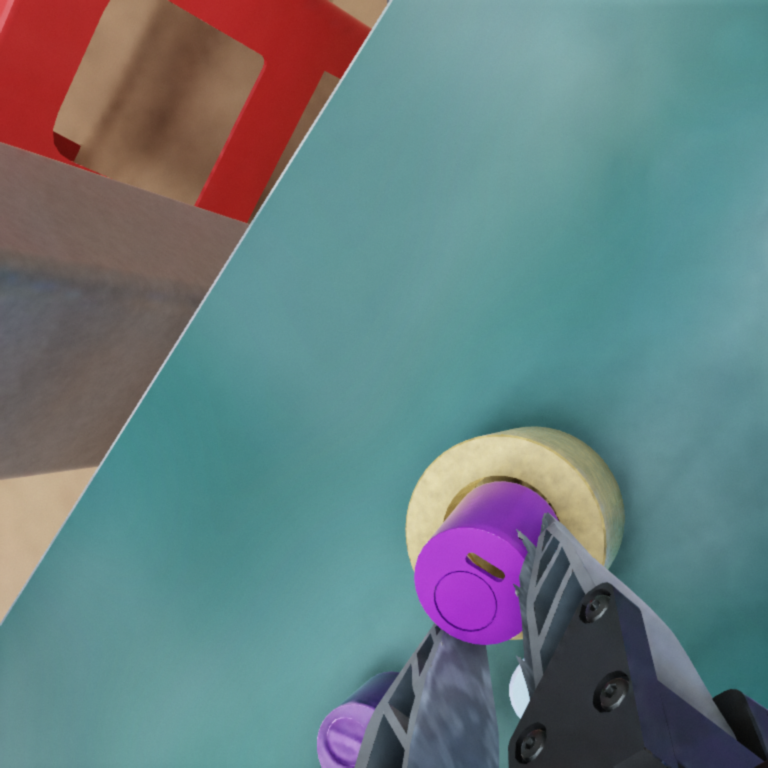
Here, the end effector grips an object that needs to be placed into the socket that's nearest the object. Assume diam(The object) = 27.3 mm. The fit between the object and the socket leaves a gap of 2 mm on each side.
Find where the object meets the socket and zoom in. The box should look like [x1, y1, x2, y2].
[350, 370, 610, 630]
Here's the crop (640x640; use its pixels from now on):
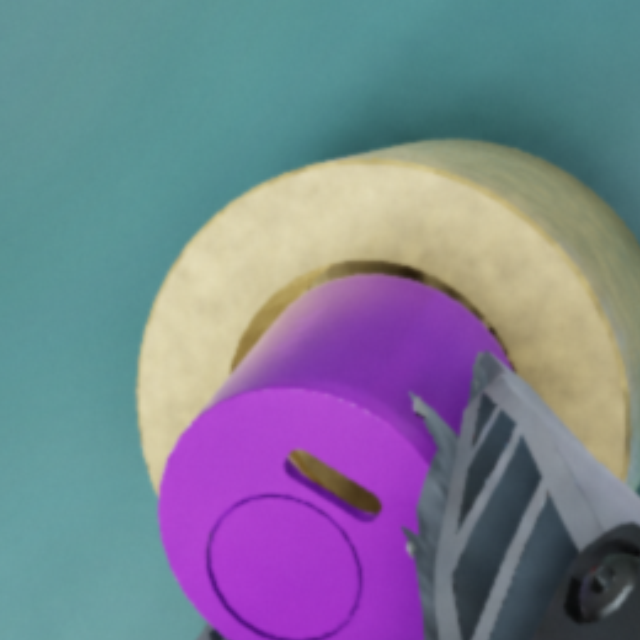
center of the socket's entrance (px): [371, 411]

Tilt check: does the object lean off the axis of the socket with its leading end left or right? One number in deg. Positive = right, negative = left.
0.5

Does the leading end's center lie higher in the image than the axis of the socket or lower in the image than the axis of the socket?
higher

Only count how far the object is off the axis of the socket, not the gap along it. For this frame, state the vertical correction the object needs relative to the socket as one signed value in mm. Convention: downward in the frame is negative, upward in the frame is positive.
-2.1 mm
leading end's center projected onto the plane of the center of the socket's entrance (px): [399, 393]

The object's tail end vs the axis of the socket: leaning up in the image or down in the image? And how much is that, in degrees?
12.9 deg down

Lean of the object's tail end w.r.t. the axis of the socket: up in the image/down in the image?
down
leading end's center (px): [386, 402]

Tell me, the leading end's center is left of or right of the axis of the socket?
right
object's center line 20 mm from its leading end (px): [334, 486]
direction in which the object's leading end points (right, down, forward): [0.37, -0.22, 0.90]
